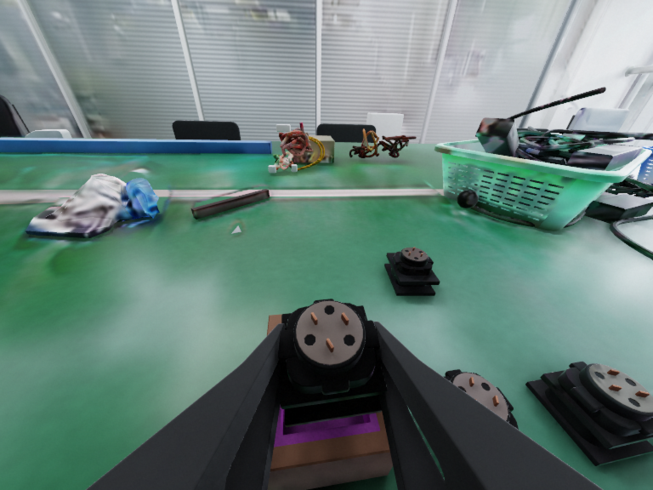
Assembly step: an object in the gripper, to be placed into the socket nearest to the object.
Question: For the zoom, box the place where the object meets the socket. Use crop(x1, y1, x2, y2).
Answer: crop(170, 190, 470, 490)
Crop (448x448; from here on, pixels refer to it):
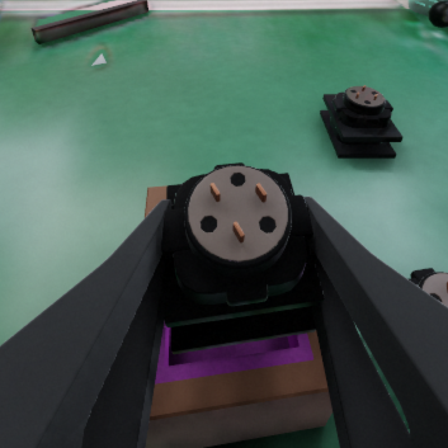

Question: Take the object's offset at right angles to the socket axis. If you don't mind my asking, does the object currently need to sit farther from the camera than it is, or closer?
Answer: farther

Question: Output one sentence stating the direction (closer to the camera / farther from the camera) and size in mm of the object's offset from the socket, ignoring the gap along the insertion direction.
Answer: The object is 5 mm closer to the camera.

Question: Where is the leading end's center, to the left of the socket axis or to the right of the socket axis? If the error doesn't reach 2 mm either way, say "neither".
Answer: Right

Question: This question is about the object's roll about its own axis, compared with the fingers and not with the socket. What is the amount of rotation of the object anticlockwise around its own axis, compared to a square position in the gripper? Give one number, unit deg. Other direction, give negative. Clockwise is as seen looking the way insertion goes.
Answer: +6

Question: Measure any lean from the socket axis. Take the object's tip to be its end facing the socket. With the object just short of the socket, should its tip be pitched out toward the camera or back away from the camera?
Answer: Out toward the camera

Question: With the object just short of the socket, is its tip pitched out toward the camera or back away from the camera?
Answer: Back away from the camera

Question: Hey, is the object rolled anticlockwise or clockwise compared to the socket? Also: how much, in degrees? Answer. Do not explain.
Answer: 0°

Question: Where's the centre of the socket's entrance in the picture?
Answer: (225, 281)

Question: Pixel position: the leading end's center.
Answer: (235, 261)

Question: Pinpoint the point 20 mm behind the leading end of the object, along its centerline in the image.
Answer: (236, 234)

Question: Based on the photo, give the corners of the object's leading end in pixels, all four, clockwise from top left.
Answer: (172, 206), (280, 193), (315, 332), (172, 354)

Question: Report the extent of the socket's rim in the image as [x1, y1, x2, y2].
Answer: [164, 222, 299, 366]

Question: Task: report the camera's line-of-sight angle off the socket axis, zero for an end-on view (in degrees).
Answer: 28°

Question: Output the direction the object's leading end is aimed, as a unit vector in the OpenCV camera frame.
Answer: [-0.02, 0.74, 0.67]

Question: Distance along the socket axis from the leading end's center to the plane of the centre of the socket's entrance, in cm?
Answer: 2.2 cm

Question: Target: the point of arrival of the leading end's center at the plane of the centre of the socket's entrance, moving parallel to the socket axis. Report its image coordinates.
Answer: (233, 295)

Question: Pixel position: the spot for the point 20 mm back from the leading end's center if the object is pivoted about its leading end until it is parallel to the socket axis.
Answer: (237, 223)
